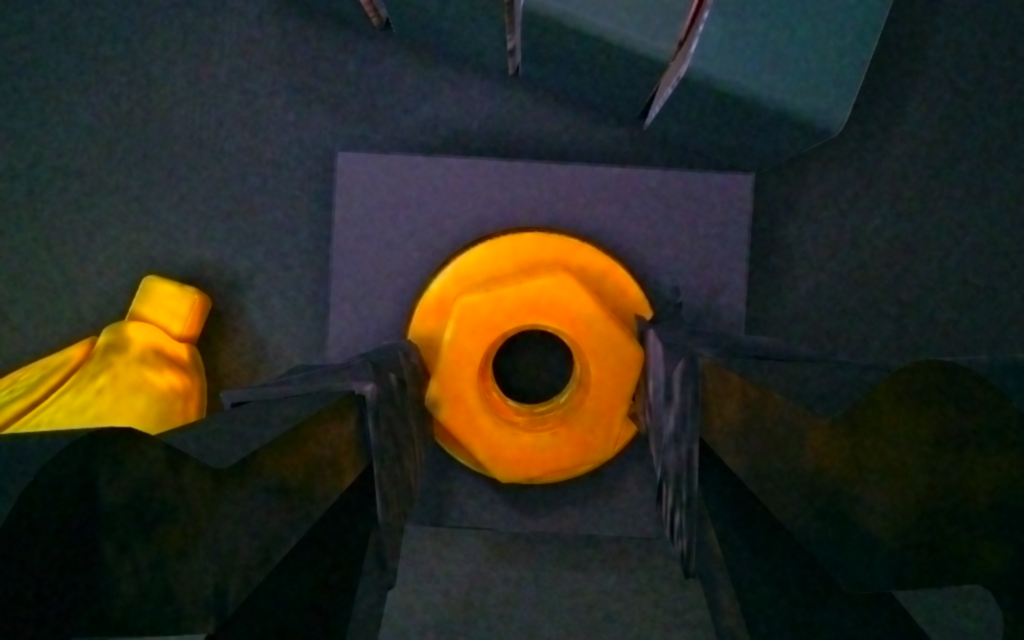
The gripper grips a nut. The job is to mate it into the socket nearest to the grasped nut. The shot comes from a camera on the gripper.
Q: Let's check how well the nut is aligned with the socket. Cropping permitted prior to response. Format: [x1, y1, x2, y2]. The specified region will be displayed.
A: [390, 150, 810, 570]
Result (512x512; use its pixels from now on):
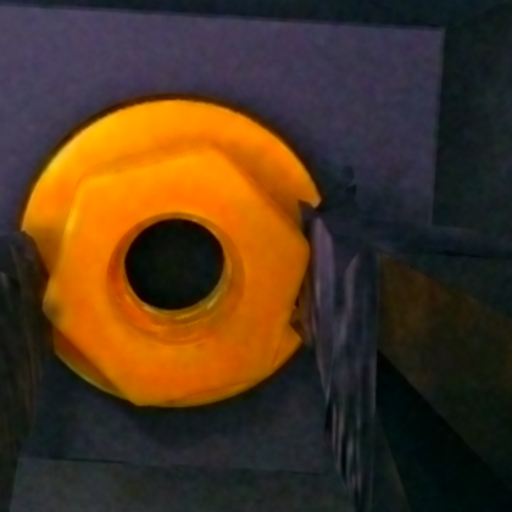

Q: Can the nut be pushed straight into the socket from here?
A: Not yet. Swing the nut's rear end 7° toward the top of the picture, pivoting on its leading end. Then push it straight in.
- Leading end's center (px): [174, 255]
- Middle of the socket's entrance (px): [172, 249]
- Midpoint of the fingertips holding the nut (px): [170, 273]
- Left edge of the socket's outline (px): [17, 249]
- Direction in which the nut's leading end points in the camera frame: [0.01, -0.15, 0.99]
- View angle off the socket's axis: 4°

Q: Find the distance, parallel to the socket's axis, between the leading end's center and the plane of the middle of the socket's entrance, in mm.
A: Unclear when looking along the axis: about 0 to 8 mm. A side view would settle it.
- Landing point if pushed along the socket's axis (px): [173, 251]
